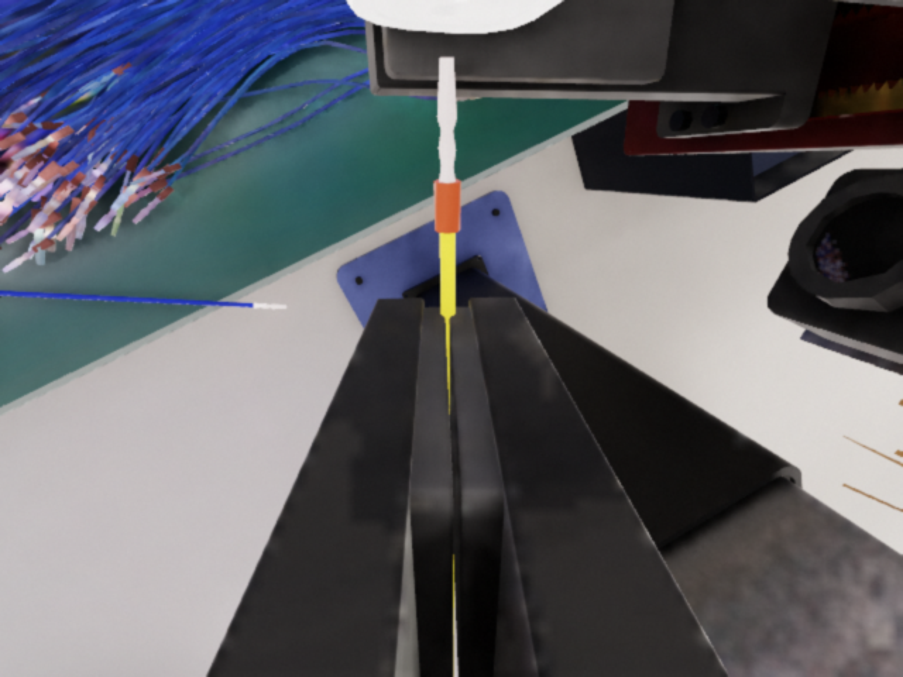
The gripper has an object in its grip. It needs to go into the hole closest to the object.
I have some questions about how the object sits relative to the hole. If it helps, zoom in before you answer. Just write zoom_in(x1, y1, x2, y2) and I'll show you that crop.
zoom_in(310, 0, 640, 330)
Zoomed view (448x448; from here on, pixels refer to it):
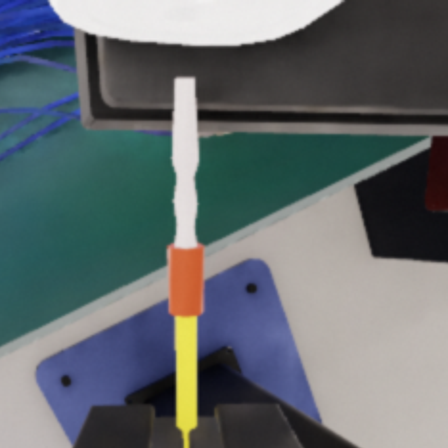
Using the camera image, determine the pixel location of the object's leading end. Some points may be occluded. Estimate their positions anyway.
[184, 78]
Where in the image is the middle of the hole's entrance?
[184, 19]
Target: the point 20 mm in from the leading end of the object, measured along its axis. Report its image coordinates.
[186, 337]
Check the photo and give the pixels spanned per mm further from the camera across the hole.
4.5
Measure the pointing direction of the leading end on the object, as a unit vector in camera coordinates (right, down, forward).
[0.00, -0.85, -0.52]
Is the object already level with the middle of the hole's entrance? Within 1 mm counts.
No
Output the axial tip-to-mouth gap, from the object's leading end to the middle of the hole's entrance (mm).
3.5
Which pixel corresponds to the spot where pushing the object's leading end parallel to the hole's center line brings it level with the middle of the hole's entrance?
[184, 22]
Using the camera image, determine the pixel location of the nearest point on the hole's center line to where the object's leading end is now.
[185, 76]
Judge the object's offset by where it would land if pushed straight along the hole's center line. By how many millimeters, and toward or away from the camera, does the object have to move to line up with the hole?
0.6 mm toward the camera.
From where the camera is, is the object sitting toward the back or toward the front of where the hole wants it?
back
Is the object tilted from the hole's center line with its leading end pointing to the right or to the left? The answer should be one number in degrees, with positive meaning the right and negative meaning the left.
0.5
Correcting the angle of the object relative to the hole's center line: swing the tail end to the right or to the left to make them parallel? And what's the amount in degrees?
0.5 deg right
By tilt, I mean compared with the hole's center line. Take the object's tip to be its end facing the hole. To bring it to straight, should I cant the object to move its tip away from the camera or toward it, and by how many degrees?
Tip away from the camera, 10.0°
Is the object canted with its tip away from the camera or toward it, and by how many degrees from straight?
Tip toward the camera, 10.0°
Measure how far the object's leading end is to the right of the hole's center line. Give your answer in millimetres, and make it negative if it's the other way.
-0.1
